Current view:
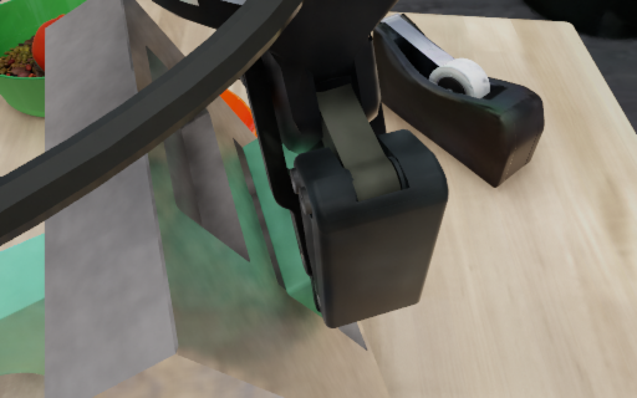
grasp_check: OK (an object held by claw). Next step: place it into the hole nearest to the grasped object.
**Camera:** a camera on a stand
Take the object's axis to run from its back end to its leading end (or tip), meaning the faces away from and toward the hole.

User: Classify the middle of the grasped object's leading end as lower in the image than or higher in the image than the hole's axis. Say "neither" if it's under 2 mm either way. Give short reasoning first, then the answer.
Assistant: Leading end at (283, 232), hole at (275, 223)
Gap along the axis ≈ 1.8 mm
Pushed straight in, it lands at (280, 234)
Its miss has a component of 11.7 px down in the image
Scale that way ≈ 2.36 px/mm
Offset = 11.7 / 2.36 = 5.0 mm
So: lower

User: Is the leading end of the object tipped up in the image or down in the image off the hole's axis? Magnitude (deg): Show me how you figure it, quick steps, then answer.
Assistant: Leading end at (283, 232)
10 mm back along its center line: (304, 221)
If it were straight, that would be at (304, 221)
The difference has a component of 0.3 px up in the image
At about 2.39 px/mm, that's 0.3 / 2.39 = 0.1 mm
Its back end leans asin(0.1 / 10) = 1° that way, so its leading end points down in the image
So: down, 1 degree

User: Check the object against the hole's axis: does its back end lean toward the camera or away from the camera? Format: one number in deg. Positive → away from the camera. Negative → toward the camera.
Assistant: -1

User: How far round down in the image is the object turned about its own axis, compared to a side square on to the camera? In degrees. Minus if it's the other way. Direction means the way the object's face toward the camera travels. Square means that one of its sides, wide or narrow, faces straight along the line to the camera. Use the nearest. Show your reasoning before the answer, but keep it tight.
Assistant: Across its leading end, its midline runs from (262, 168) to (309, 310)
Square to the camera, that would run from (240, 155) to (327, 310)
So it's rolled about 35° up in the image
So: -35
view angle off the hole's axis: 76 degrees
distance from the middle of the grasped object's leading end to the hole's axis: 5.4 mm
